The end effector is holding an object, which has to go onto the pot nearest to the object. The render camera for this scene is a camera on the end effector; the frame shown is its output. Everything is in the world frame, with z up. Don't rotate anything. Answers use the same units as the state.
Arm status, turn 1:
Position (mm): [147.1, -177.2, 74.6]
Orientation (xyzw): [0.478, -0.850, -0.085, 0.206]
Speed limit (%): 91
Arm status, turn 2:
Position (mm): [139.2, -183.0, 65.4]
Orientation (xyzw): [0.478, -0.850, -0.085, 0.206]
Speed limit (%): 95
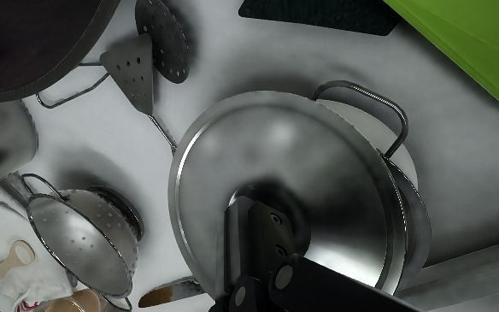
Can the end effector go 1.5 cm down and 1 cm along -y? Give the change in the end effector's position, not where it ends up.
[0.0, -10.0, -15.0]
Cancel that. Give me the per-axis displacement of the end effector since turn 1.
[-7.9, -5.8, -9.2]
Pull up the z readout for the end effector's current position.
65.4 mm
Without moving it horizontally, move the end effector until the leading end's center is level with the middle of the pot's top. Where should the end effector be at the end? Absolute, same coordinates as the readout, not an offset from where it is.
[139.2, -183.0, 47.5]
